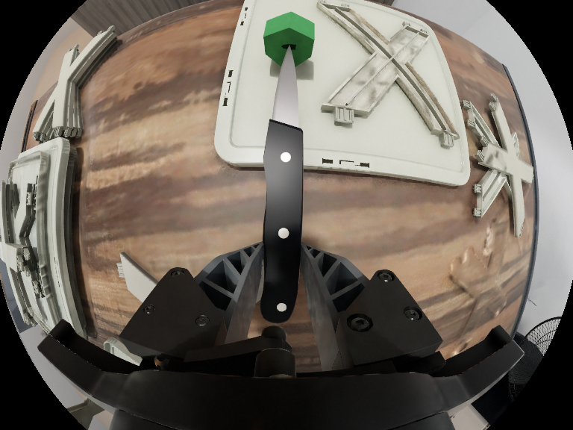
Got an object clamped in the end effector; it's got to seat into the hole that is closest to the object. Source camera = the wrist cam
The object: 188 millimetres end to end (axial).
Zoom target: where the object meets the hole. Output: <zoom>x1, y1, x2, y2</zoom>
<zoom>240, 0, 340, 100</zoom>
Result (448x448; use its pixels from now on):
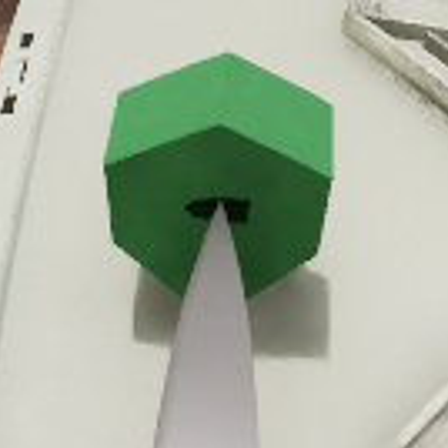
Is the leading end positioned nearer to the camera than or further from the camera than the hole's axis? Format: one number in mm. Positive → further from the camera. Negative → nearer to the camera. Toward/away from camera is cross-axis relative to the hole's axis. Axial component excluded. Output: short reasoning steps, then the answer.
Leading end at (220,202), hole at (216,209)
Gap along the axis ≈ 0.4 mm
Pushed straight in, it lands at (220,200)
Its miss has a component of 9.6 px nearer to the camera
Scale that way ≈ 3.95 px/mm
Offset = 9.6 / 3.95 = 2.4 mm
Answer: -2.4
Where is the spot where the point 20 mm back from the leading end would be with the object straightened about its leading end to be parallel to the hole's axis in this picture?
(211,286)
